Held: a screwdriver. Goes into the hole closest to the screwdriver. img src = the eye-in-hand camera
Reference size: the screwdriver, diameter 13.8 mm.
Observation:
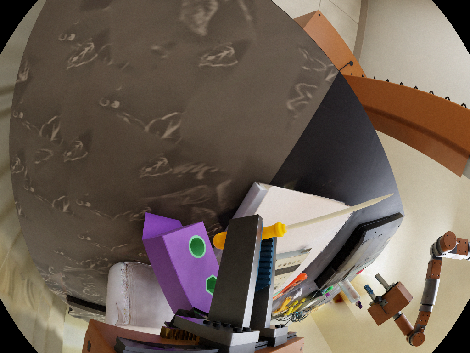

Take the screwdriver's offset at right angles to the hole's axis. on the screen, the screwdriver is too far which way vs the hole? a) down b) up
b
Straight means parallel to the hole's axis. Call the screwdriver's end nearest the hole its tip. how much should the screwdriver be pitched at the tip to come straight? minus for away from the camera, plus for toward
-3°
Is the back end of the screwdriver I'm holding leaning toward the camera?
No.
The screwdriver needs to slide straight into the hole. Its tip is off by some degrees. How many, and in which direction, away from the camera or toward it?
3 degrees, toward the camera.
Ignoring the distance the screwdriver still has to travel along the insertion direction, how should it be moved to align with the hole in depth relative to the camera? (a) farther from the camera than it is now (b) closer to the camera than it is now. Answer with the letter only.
a
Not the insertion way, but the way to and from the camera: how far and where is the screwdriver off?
4.1 mm too close to the camera
